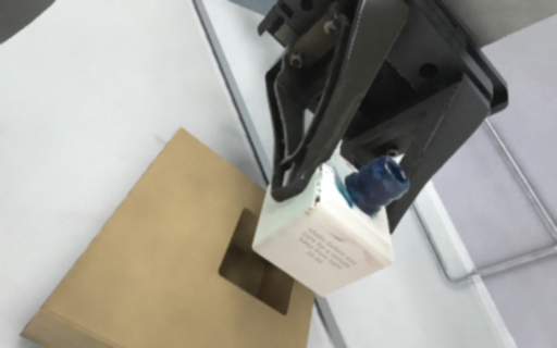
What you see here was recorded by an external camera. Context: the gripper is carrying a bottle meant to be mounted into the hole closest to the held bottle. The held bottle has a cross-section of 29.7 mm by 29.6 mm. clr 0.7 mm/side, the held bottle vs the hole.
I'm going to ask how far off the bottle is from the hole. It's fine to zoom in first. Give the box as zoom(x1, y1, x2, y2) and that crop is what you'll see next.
zoom(80, 18, 410, 348)
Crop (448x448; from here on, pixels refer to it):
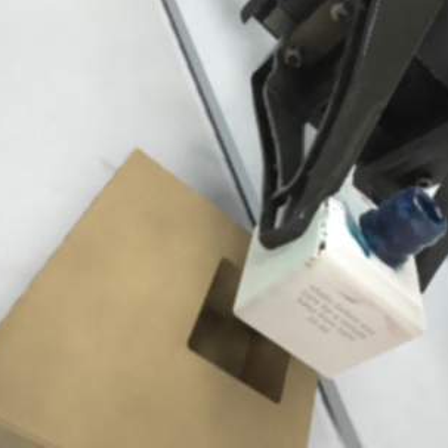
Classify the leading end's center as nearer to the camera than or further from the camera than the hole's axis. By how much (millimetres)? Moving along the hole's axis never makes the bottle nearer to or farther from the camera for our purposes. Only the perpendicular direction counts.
nearer, 4.3 mm
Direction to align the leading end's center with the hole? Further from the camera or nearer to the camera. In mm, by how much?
further, 4.3 mm
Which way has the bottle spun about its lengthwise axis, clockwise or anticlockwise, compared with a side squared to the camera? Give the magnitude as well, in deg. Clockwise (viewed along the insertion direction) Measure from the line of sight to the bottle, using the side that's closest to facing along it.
anticlockwise, 34°
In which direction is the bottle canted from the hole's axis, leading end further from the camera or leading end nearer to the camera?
nearer
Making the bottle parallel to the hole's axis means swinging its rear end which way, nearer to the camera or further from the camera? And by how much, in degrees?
nearer, 5°
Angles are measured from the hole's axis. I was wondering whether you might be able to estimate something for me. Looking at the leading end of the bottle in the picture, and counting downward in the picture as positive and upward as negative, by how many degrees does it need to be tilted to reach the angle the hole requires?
-4°
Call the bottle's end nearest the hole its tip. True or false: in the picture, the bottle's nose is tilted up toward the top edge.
False
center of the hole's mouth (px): (249, 326)
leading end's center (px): (289, 300)
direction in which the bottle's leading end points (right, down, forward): [-0.65, 0.54, 0.53]
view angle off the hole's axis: 43°
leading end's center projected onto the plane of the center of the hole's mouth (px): (237, 328)
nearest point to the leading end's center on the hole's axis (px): (301, 299)
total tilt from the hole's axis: 6°
